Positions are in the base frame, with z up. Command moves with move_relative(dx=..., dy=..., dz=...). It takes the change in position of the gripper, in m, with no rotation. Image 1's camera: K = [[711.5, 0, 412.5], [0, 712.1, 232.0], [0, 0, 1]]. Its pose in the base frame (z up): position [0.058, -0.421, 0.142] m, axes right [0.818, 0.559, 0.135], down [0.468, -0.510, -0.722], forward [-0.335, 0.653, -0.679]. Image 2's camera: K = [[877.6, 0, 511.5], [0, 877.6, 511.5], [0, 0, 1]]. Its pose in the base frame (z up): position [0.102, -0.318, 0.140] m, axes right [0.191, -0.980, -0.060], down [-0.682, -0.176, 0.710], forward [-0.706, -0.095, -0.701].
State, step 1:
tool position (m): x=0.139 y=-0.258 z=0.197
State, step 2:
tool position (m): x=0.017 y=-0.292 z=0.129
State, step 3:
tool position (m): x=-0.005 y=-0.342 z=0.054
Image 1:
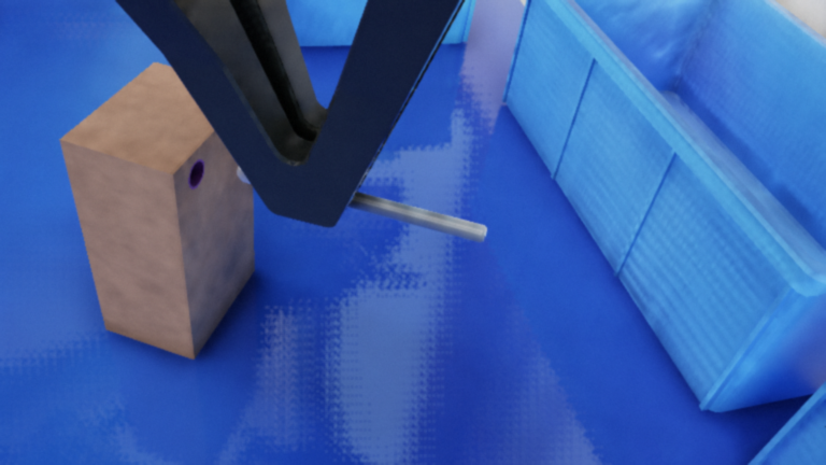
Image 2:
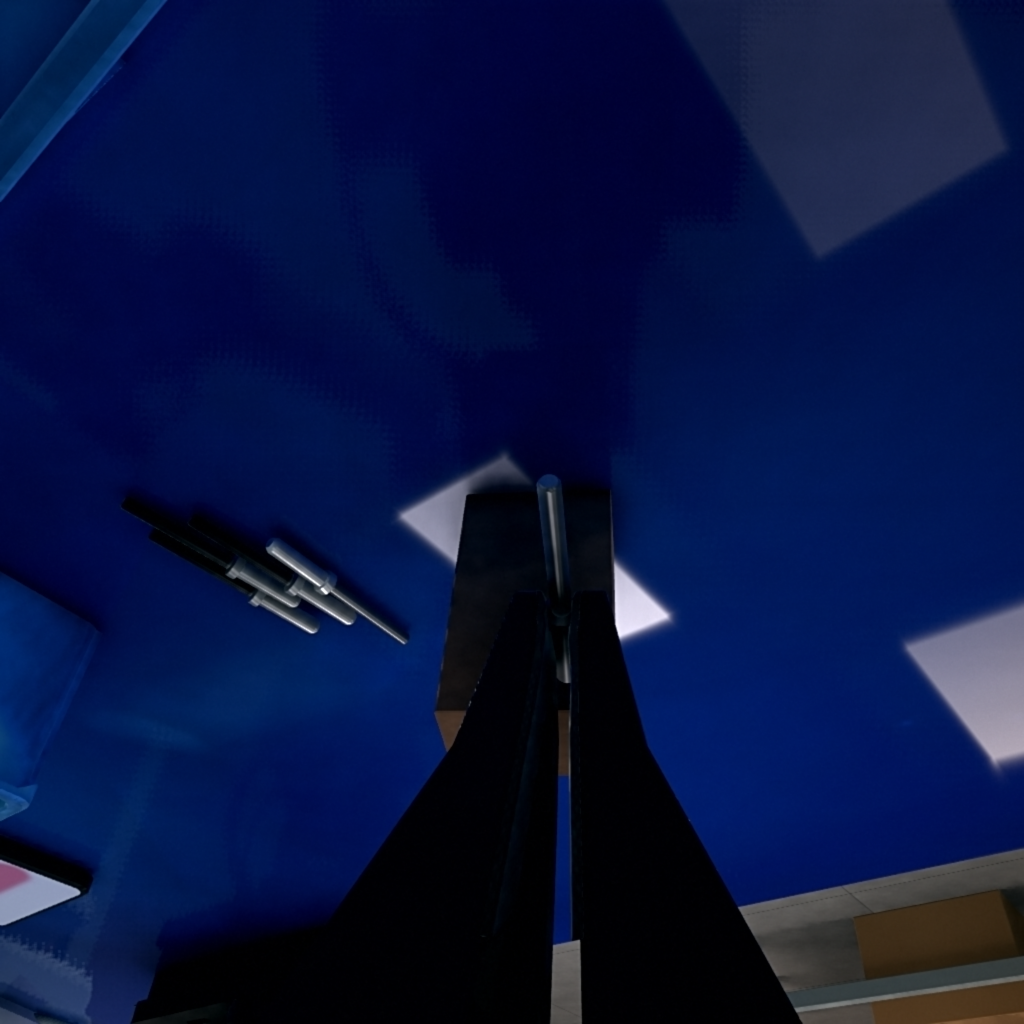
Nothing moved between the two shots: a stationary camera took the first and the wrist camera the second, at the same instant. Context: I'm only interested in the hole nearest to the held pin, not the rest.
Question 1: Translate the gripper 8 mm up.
move_relative(dx=0.000, dy=0.000, dz=0.008)

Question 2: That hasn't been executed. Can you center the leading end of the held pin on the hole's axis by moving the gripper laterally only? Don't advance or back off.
move_relative(dx=0.000, dy=0.000, dz=-0.005)
